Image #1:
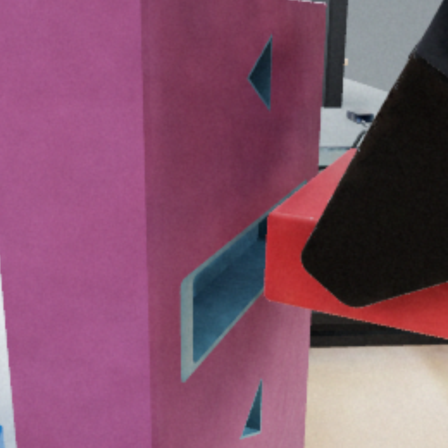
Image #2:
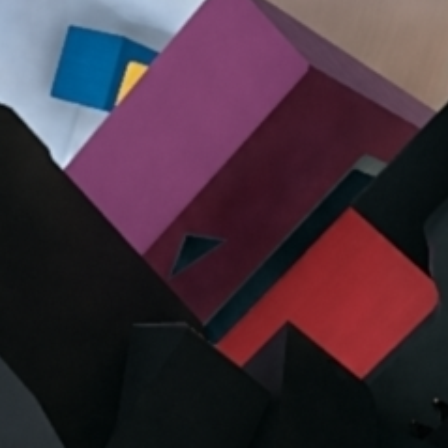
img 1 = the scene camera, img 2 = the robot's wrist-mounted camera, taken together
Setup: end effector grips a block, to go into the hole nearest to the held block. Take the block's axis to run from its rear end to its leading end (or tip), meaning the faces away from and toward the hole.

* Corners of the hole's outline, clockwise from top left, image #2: (353, 168), (380, 178), (220, 345), (184, 346)
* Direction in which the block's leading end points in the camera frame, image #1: [-0.90, -0.12, 0.41]
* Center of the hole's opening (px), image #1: (258, 258)
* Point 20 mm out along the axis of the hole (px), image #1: (358, 275)
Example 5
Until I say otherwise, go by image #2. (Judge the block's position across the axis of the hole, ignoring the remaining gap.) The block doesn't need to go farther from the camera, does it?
Yes, it does.
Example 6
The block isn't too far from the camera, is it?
No, it isn't.
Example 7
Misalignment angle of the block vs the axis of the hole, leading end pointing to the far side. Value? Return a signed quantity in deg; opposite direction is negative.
-0.7
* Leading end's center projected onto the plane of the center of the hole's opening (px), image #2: (271, 246)
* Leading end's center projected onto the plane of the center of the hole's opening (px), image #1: (267, 202)
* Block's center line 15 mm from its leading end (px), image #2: (335, 327)
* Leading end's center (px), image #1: (314, 208)
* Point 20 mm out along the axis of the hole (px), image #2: (330, 324)
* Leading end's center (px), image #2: (296, 277)
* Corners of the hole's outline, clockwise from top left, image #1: (192, 277), (302, 186), (299, 245), (193, 366)
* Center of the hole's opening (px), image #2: (282, 262)
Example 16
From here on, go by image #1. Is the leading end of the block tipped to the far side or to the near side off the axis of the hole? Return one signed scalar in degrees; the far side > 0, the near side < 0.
-0.5
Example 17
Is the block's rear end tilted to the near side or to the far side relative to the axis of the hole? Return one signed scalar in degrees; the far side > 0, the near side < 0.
0.5
